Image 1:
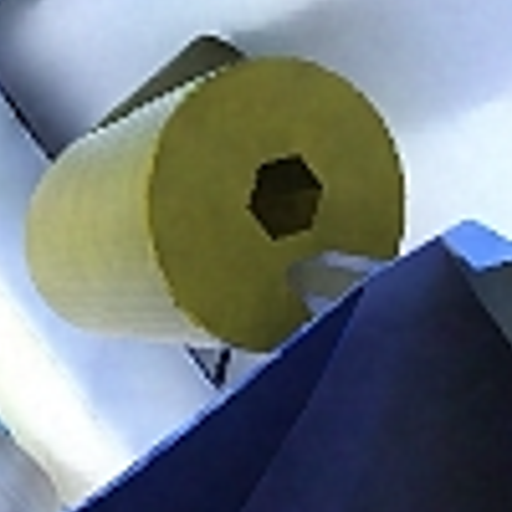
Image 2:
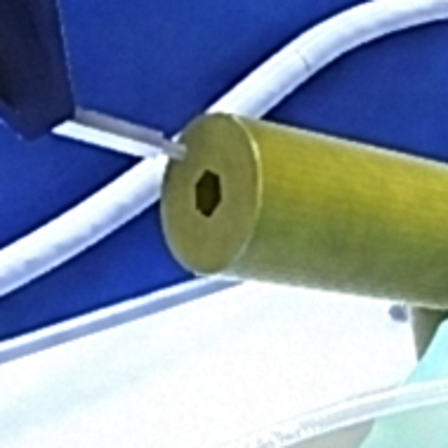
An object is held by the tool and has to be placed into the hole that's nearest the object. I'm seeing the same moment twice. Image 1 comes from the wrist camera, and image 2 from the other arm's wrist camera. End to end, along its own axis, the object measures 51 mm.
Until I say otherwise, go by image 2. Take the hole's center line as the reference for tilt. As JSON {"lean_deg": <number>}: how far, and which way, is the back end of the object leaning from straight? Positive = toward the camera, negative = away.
{"lean_deg": -6}

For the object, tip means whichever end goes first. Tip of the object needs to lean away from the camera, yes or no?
Yes

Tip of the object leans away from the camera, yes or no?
No

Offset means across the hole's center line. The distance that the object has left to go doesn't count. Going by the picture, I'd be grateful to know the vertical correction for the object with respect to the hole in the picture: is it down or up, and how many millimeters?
Down, 6 mm

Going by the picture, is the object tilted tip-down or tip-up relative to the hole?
tip-down

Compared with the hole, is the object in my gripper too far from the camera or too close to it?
It's too far from the camera.

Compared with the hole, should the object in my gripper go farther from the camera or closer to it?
It should go closer to the camera.
